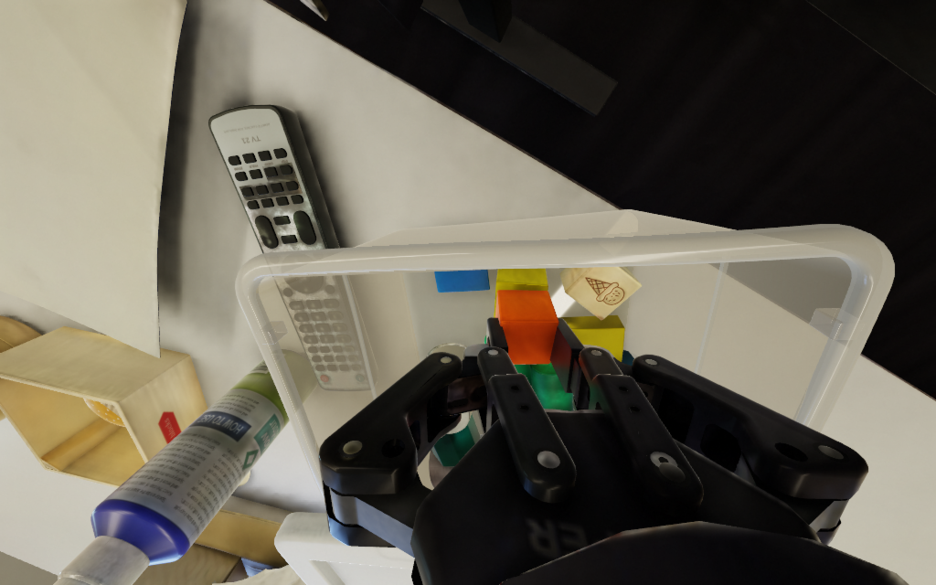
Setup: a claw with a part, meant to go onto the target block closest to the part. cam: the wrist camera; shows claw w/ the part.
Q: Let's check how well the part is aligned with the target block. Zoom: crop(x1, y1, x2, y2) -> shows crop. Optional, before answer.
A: crop(450, 260, 570, 380)
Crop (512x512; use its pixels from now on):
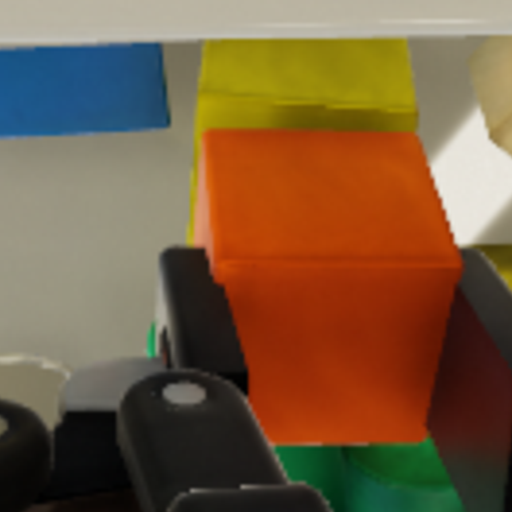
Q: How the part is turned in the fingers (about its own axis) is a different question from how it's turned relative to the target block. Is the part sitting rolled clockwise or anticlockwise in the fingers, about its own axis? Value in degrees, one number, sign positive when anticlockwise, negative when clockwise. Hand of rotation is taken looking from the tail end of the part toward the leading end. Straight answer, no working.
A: 0
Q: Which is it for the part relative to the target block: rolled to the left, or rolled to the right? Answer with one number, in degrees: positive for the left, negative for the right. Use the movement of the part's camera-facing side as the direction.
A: -1
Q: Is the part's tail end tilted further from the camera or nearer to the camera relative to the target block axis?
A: further
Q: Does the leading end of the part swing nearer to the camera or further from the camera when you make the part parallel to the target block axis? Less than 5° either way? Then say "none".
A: further
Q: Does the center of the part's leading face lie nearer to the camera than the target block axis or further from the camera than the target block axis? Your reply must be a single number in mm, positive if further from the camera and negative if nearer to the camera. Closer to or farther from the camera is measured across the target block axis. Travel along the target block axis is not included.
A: 0.0
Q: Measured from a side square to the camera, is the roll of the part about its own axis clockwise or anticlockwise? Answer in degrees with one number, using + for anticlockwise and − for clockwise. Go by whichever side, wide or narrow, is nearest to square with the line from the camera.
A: -17
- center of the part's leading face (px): (298, 217)
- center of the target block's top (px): (298, 198)
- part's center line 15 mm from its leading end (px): (316, 288)
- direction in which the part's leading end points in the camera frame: [-0.02, -0.56, 0.83]
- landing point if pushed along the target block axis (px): (298, 198)
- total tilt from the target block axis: 12°
